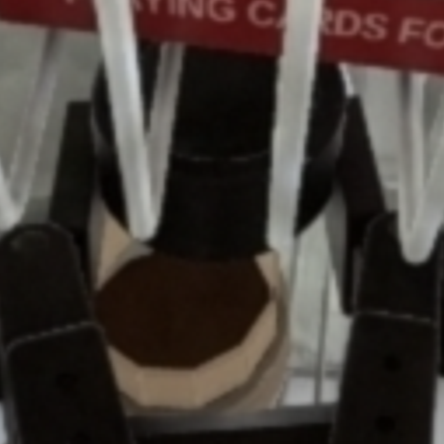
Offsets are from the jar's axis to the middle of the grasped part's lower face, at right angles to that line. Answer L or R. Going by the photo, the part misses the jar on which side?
R
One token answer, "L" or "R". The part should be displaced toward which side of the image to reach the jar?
L
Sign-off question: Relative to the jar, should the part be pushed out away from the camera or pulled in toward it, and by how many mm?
In toward the camera, 14.1 mm
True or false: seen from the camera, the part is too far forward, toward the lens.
False
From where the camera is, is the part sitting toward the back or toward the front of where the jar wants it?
back
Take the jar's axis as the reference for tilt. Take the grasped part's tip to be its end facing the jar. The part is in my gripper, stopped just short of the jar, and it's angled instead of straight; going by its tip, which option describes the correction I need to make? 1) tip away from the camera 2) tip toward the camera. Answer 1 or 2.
1
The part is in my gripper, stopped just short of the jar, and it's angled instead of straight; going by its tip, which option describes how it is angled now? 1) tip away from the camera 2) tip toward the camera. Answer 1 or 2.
2
